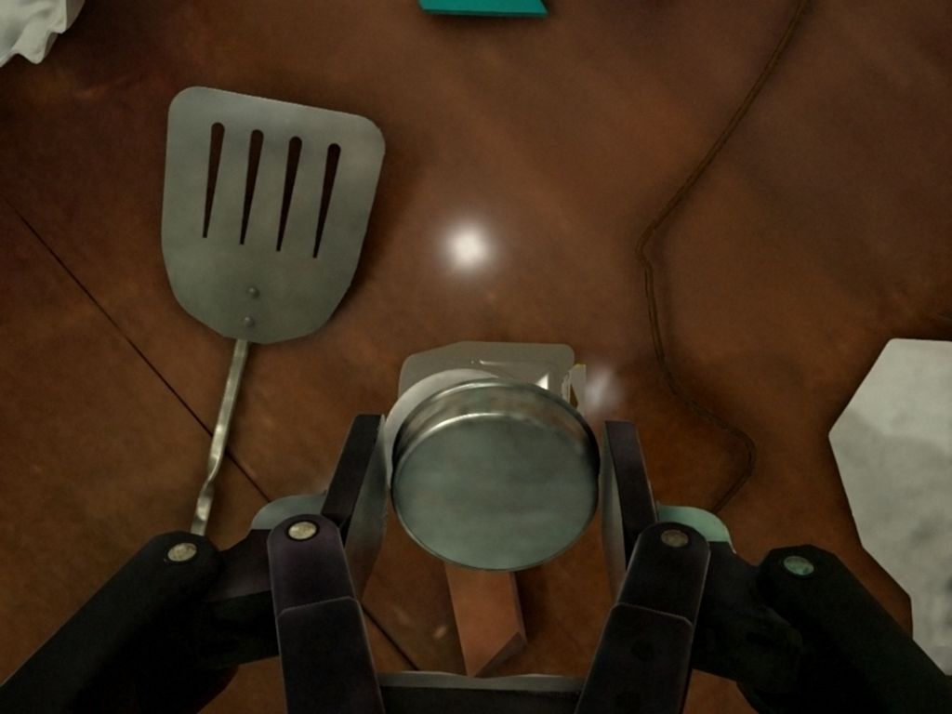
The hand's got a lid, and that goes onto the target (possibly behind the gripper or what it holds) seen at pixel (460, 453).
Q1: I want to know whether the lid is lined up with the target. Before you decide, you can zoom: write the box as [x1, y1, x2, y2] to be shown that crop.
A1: [280, 210, 700, 630]
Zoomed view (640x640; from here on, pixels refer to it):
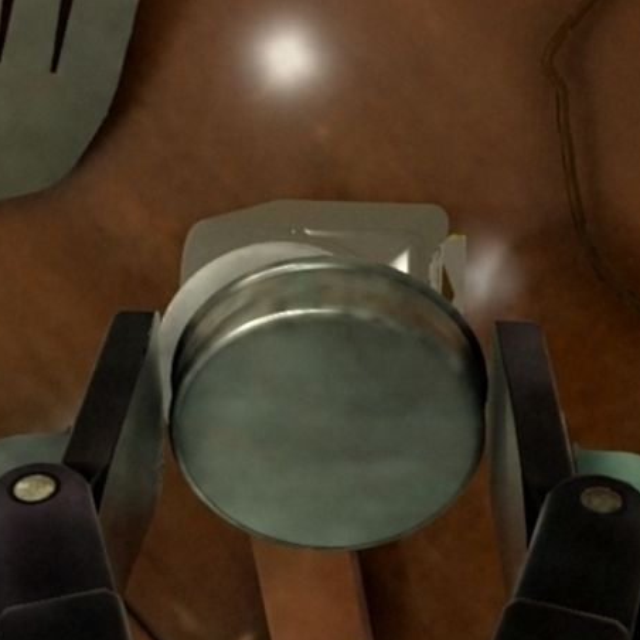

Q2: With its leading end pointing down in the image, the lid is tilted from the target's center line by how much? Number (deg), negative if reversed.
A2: -27

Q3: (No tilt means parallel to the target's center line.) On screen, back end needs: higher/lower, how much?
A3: Higher, 27°

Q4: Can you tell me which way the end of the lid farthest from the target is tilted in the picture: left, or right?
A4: Right

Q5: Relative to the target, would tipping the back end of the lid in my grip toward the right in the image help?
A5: No

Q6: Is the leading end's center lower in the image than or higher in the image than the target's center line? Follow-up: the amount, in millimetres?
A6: 0.8 mm higher

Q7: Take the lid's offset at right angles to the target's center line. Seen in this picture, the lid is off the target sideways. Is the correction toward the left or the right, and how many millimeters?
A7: Toward the left, 10.7 mm
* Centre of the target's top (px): (274, 370)
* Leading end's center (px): (328, 386)
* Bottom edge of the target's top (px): (274, 496)
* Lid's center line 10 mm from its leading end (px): (326, 432)
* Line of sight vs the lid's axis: 38 degrees
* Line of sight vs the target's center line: 15 degrees
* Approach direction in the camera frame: [0.17, -0.07, 0.98]
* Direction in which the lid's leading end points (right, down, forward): [0.04, -0.52, 0.85]
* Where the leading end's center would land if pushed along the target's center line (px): (343, 367)
